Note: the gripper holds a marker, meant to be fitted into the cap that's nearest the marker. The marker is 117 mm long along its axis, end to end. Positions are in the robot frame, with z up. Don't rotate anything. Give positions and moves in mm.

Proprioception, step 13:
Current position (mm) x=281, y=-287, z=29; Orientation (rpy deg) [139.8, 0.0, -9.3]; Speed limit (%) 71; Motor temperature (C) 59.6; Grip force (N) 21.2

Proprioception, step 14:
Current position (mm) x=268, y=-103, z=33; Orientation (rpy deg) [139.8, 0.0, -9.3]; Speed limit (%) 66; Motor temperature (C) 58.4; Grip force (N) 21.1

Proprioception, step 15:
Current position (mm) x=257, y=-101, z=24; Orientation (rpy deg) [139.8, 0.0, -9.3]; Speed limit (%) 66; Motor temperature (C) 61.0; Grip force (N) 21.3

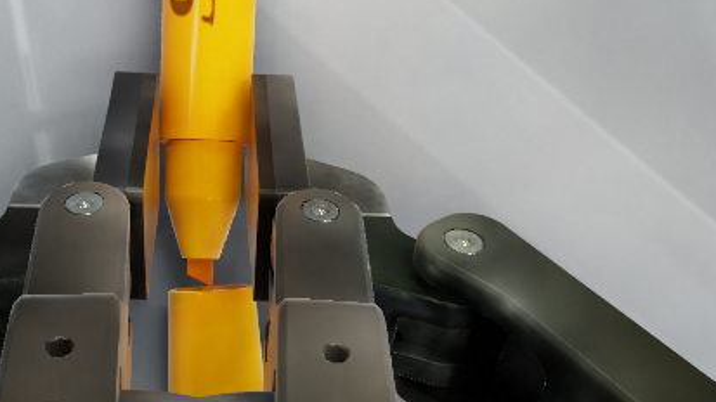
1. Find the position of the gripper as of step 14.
x=268, y=-103, z=33

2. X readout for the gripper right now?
257
